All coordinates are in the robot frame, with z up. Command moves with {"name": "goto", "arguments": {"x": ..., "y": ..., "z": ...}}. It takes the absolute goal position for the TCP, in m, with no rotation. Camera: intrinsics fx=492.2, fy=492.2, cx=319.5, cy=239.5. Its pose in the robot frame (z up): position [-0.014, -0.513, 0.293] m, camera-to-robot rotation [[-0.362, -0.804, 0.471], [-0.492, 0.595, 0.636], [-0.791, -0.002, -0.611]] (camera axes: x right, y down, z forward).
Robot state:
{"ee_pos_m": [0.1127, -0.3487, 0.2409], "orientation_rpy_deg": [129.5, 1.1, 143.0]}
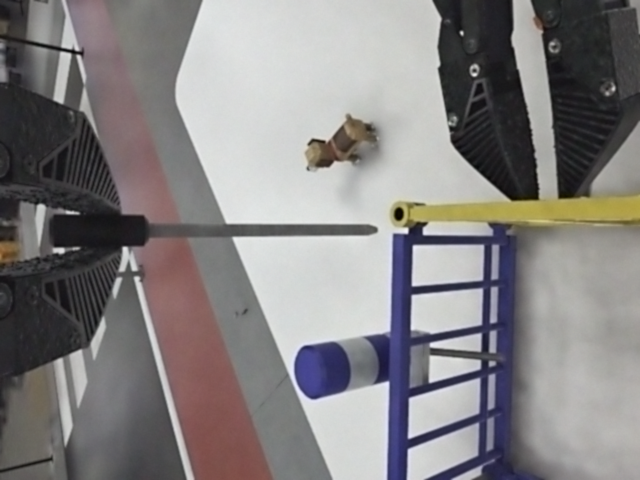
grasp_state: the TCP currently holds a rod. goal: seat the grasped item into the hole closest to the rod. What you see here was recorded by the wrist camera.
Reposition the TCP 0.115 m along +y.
{"name": "goto", "arguments": {"x": 0.1127, "y": -0.2337, "z": 0.2409}}
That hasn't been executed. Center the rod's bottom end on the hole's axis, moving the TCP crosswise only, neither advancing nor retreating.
{"name": "goto", "arguments": {"x": 0.1194, "y": -0.3540, "z": 0.2409}}
